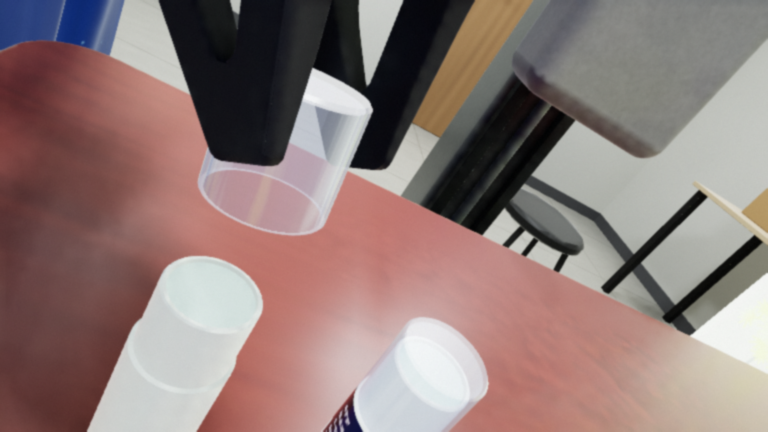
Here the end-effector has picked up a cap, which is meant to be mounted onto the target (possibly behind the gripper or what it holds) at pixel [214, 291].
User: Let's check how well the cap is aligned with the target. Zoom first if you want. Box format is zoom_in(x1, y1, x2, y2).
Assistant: zoom_in(70, 100, 370, 400)
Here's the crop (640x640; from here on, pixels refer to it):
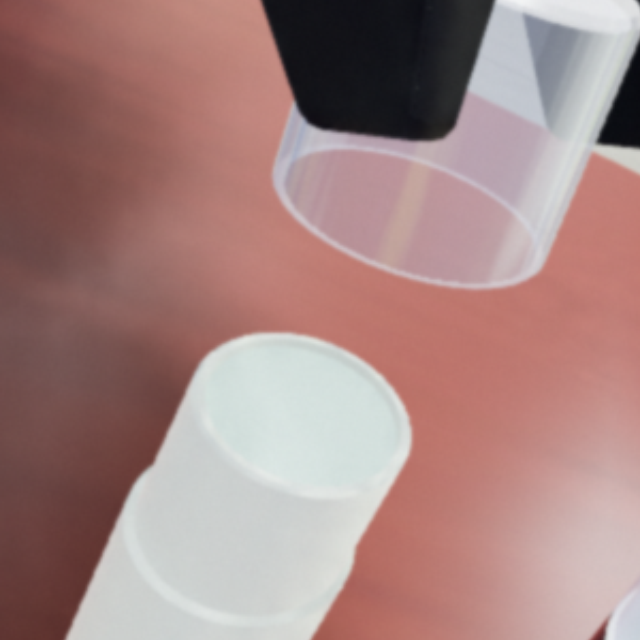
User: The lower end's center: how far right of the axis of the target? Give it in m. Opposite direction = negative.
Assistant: 0.000
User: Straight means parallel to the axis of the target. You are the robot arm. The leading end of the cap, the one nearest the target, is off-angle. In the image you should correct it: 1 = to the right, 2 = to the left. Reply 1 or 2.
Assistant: 2
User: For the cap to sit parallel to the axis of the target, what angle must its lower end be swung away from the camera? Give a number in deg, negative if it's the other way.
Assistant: 5.8
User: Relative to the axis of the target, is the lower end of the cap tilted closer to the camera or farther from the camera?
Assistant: closer
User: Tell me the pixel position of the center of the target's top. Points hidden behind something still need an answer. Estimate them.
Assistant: (307, 408)
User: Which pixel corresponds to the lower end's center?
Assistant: (414, 212)
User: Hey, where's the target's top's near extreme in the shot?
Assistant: (267, 483)
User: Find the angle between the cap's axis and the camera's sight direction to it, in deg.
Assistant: 65.0 degrees
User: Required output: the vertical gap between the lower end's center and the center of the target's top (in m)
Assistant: 0.026 m
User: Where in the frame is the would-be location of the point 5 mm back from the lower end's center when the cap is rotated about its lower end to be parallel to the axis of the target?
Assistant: (437, 169)
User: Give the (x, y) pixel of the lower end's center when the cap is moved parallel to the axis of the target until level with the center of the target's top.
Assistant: (311, 410)
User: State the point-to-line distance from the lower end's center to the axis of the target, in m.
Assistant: 0.000 m
